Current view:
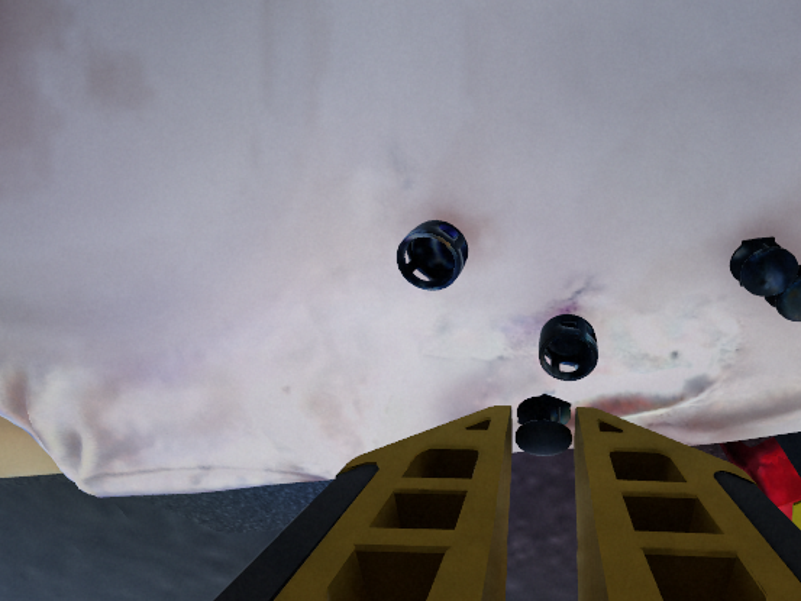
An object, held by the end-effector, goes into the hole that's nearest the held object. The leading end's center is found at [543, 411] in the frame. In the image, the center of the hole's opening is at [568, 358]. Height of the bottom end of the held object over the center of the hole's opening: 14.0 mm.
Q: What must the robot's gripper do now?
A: Swing the object's rear end 12.2° closer to the camera, pivoting on its leading end. Shift the object 6.2 mm right and 4.9 mm closer to the camera. Then push it straight in.
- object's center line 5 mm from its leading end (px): [543, 430]
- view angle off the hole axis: 38.1°
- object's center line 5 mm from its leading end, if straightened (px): [542, 427]
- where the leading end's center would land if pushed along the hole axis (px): [545, 372]
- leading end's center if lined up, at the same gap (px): [569, 396]
